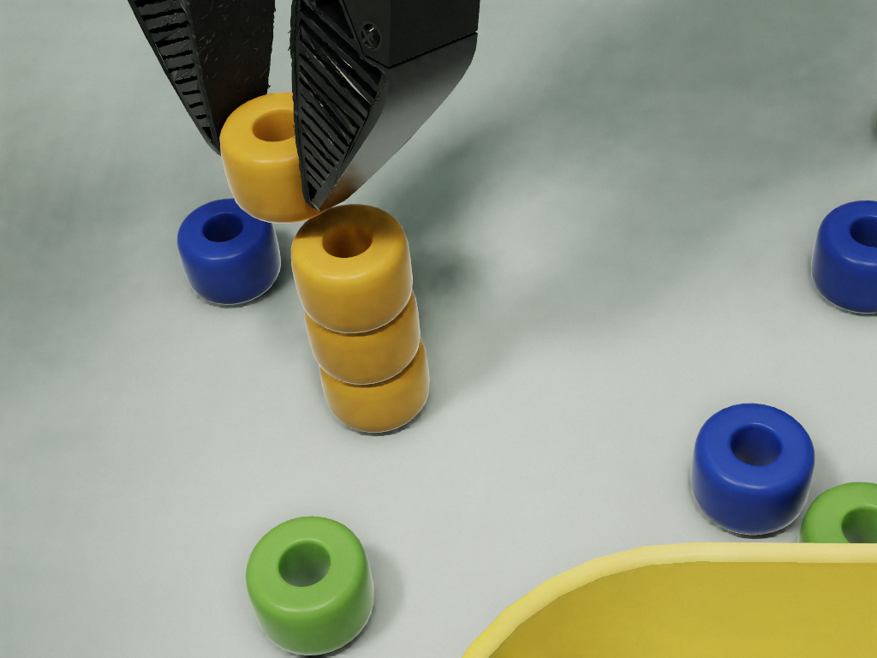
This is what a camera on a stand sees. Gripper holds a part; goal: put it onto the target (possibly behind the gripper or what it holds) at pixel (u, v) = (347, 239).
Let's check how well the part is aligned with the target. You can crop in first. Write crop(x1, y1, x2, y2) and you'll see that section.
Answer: crop(160, 30, 520, 390)
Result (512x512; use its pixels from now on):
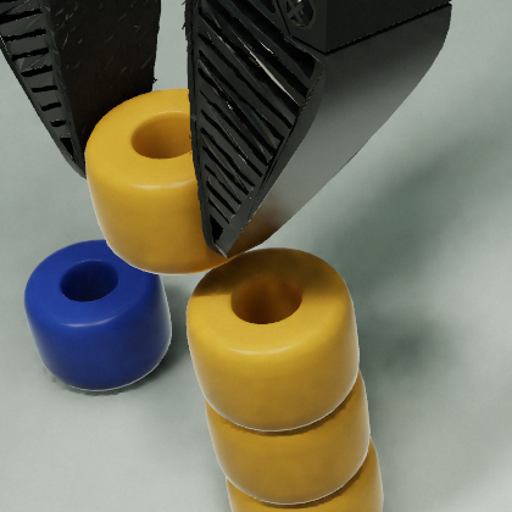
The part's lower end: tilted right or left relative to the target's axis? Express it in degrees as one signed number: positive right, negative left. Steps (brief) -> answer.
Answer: Lower end at (186, 225)
10 mm back along its center line: (176, 179)
If it were straight, that would be at (176, 179)
The difference has a component of 0.2 px right
At about 6.19 px/mm, that's 0.2 / 6.19 = 0.0 mm
Its top leans asin(0.0 / 10) = 0° that way
Final answer: 0
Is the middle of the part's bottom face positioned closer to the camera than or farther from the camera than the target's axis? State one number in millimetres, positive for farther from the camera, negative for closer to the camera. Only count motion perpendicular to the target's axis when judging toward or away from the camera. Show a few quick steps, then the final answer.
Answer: Lower end at (186, 225), target at (266, 297)
Gap along the axis ≈ 5.7 mm
Pushed straight on, it lands at (191, 251)
Its miss has a component of 59.3 px farther from the camera
Scale that way ≈ 4.06 px/mm
Offset = 59.3 / 4.06 = 14.6 mm
Final answer: 14.6
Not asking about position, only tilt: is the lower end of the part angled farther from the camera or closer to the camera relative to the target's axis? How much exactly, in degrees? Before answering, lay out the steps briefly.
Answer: Lower end at (186, 225)
10 mm back along its center line: (176, 179)
If it were straight, that would be at (176, 179)
The difference has a component of 0.4 px farther from the camera
At about 3.93 px/mm, that's 0.4 / 3.93 = 0.1 mm
Its top leans asin(0.1 / 10) = 1° that way, so its lower end points closer to the camera
Final answer: 1° closer
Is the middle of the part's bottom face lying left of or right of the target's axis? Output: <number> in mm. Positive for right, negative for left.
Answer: -10.6
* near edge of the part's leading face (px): (195, 278)
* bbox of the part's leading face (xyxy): [107, 174, 265, 280]
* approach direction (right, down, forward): [0.08, 0.67, 0.74]
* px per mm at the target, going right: 6.1
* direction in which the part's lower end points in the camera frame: [0.07, 0.68, 0.73]
